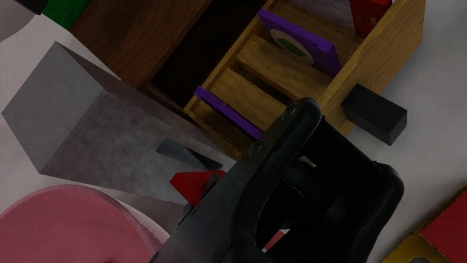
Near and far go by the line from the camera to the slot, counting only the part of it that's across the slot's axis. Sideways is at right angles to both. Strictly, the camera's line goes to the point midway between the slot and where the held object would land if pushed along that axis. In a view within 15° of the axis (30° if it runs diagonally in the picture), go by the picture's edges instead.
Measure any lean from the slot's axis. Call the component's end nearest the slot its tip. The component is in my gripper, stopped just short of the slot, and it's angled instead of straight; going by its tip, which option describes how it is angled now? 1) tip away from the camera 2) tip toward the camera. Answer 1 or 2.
2

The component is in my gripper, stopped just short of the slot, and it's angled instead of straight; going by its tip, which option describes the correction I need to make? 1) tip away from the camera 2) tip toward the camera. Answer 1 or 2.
1

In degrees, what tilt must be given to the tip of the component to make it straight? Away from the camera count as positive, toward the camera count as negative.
+13°

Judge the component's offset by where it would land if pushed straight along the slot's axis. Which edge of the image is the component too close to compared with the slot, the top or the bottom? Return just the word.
bottom

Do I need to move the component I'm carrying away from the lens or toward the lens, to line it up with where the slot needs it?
I need to move it toward the lens.
